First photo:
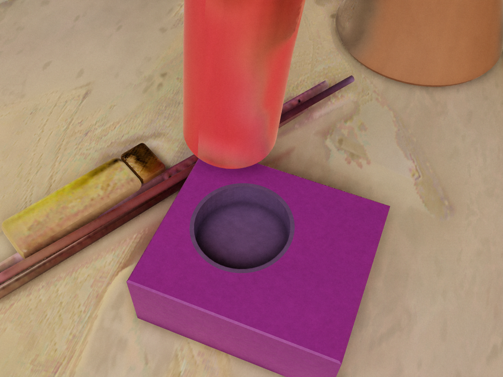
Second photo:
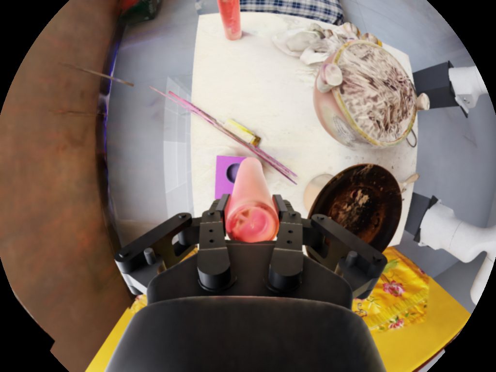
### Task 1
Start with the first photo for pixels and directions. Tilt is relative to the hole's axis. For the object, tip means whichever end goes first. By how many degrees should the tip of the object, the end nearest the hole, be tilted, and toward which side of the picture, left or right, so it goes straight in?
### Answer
5° to the right

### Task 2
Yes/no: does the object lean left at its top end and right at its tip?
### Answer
no

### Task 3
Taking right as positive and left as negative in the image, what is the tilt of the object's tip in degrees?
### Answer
-5°

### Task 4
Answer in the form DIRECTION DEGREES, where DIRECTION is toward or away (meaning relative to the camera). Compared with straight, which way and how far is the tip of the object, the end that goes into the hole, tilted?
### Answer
away 2

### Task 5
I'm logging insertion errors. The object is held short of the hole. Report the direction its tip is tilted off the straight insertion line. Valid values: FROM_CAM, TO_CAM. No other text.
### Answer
FROM_CAM

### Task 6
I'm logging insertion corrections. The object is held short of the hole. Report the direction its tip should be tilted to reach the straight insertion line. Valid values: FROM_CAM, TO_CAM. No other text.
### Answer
TO_CAM

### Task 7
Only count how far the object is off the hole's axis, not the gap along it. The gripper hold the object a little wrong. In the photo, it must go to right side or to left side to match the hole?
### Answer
Right side

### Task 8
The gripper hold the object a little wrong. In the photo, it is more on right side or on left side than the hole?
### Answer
Left side

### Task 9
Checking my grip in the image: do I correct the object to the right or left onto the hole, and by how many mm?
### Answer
Right, 5 mm

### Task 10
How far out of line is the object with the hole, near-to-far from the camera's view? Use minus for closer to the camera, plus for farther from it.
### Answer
+28 mm

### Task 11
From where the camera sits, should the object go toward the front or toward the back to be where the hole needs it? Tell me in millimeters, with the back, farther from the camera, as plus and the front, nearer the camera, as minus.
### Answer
-28 mm

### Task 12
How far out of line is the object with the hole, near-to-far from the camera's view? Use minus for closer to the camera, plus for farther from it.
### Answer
+28 mm
